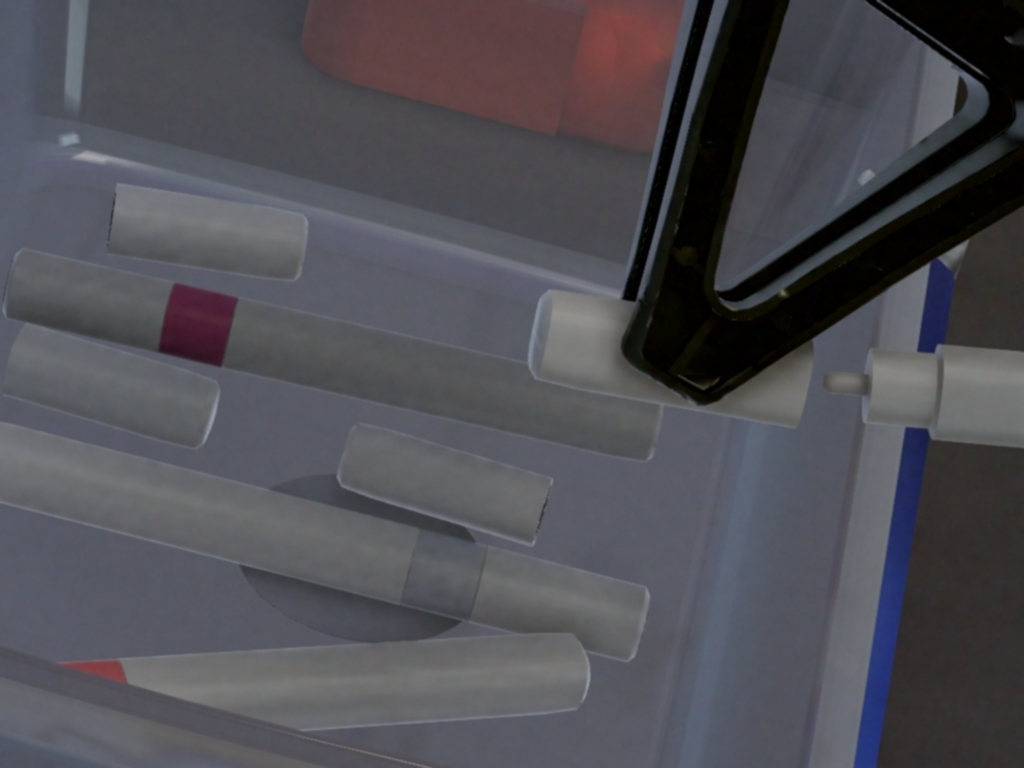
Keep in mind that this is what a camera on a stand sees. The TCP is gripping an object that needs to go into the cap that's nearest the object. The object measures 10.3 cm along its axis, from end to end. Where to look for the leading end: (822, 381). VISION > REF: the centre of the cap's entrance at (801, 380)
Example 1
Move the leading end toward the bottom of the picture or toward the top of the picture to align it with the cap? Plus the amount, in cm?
Down, 0.04 cm
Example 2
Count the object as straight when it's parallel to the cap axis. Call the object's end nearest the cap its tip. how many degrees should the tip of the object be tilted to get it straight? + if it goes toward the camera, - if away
+5°
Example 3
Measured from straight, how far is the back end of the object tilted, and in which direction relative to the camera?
5°, toward the camera
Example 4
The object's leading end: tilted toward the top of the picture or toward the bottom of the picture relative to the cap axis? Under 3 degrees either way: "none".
Down
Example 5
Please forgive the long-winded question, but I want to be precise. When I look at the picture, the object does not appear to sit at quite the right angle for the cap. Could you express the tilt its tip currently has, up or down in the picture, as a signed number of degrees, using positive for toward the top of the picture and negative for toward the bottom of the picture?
-5°
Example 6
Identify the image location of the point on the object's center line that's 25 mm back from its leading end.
(1002, 397)
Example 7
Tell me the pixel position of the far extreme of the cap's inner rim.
(793, 379)
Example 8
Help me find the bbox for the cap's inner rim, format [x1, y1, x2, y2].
[791, 341, 811, 419]
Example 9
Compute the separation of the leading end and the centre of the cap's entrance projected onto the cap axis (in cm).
0.29 cm
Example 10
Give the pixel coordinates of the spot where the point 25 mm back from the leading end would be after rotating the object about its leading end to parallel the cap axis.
(997, 413)
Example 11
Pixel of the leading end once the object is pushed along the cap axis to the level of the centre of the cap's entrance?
(801, 377)
